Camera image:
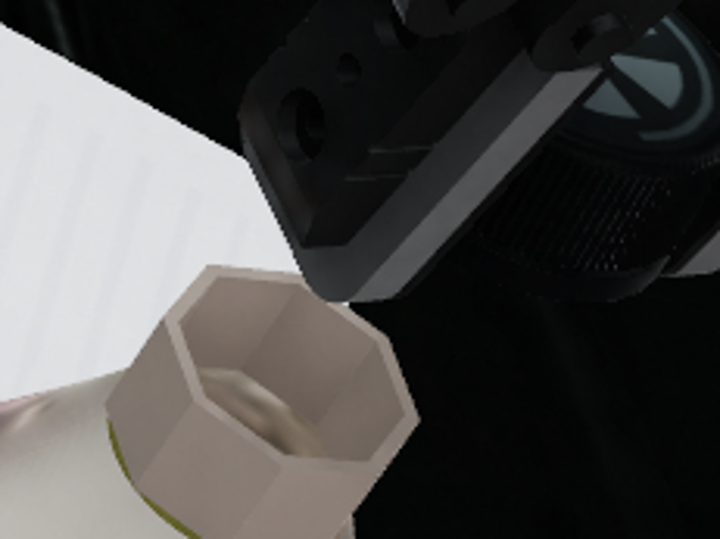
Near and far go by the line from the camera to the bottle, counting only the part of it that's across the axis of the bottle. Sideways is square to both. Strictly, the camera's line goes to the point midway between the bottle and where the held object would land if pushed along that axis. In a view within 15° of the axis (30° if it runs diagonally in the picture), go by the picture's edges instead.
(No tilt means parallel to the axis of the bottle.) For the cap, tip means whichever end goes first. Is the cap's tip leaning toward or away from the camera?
It's leaning toward the camera.

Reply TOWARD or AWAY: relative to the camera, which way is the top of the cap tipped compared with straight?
AWAY

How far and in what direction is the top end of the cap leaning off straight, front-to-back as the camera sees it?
4° away from the camera

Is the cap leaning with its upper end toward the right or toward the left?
Its upper end is leaning toward the left.

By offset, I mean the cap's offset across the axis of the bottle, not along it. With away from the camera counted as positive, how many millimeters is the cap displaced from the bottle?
6.0 mm

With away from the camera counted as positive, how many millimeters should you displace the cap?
-6.0 mm

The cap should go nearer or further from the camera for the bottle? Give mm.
Nearer, 6.0 mm.

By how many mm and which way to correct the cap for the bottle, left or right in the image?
6.1 mm left

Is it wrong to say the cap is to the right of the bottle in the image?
No
